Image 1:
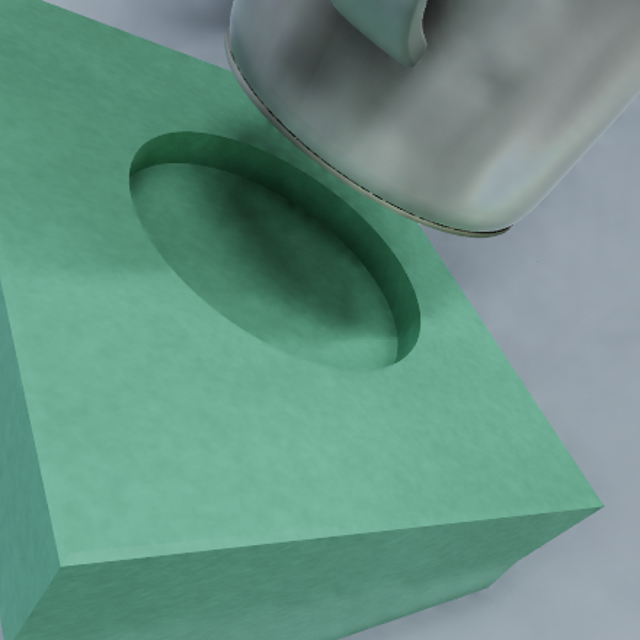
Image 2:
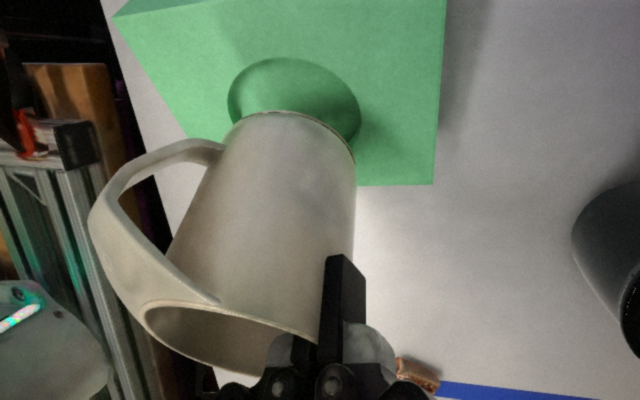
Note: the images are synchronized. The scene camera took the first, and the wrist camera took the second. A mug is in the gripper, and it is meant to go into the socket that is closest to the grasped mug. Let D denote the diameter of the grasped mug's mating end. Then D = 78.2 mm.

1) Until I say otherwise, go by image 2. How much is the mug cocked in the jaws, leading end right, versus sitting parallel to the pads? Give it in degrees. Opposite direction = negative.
1
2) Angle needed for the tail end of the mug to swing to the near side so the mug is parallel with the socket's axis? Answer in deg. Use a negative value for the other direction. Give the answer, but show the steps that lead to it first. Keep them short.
Leading end at (289, 165)
50 mm back along its center line: (270, 238)
If it were straight, that would be at (269, 240)
The difference has a component of 2.0 px to the near side
At about 1.02 px/mm, that's 2.0 / 1.02 = 2.0 mm
Its tail end leans asin(2.0 / 50) = 2° that way, so its leading end points to the far side
Final answer: -2
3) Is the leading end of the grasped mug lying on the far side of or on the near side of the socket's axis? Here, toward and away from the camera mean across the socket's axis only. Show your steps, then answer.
Image 2: leading end at (289, 165), socket at (293, 120)
Image 1: leading end at (377, 125), socket at (287, 241)
Let g be the gap along the axis, d the offset away from image 2's camera, and s the offset to the right in image 2
s ≈ 4.3 mm
In image 2 it looks 24.8 mm out along the axis: 0.66 g + 0.75 d - 0.01 s = 24.8
In image 1 it looks 2.3 mm across the axis (right is positive): 0.96 d - 0.27 s = 2.3
Solving: g = 33.5 mm, d = 3.6 mm
Final answer: far side
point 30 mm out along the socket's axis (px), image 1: (355, 139)
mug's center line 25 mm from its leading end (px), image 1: (446, 14)
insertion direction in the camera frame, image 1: [-0.48, 0.59, 0.65]
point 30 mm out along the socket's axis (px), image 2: (284, 154)
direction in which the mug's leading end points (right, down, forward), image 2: [0.13, -0.77, 0.63]
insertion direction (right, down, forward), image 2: [0.14, -0.79, 0.60]
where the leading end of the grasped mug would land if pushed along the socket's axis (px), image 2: (299, 126)
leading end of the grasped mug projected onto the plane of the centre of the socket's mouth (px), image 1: (299, 239)
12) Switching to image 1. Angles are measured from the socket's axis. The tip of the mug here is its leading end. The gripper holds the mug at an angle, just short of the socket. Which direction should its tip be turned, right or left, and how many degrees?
Left, 2 degrees
